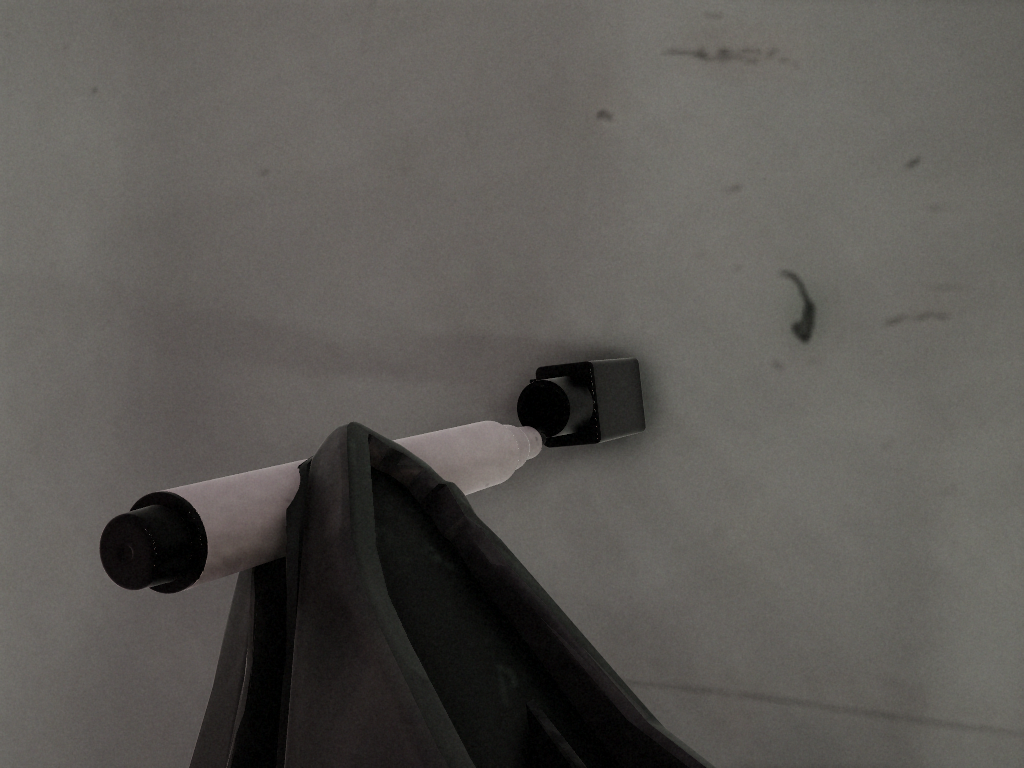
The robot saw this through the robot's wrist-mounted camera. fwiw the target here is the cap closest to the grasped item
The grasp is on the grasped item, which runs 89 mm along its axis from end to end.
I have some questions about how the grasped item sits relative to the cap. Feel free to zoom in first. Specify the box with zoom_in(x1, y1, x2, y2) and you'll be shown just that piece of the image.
zoom_in(450, 340, 610, 500)
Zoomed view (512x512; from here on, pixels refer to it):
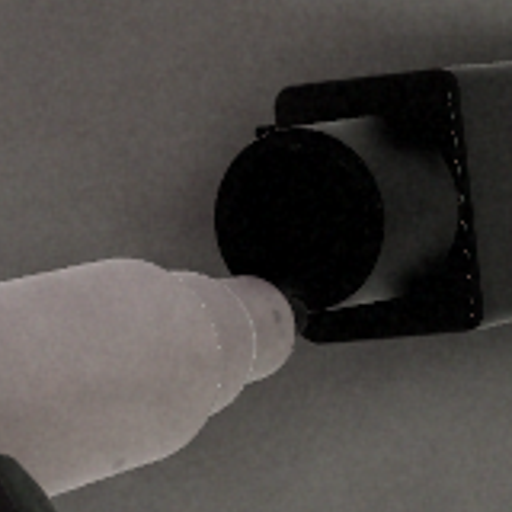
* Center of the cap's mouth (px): (296, 220)
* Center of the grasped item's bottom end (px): (293, 314)
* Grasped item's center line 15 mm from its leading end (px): (159, 351)
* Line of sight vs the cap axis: 24°
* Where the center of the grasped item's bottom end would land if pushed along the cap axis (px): (317, 309)
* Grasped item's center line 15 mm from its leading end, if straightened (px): (158, 344)
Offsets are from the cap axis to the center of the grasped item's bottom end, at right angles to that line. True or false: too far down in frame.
True
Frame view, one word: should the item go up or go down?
up
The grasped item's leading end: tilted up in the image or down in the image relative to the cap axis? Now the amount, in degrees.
1° up
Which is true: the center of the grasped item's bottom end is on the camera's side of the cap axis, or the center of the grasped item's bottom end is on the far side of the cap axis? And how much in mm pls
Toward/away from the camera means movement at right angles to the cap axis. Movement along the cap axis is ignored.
0 mm
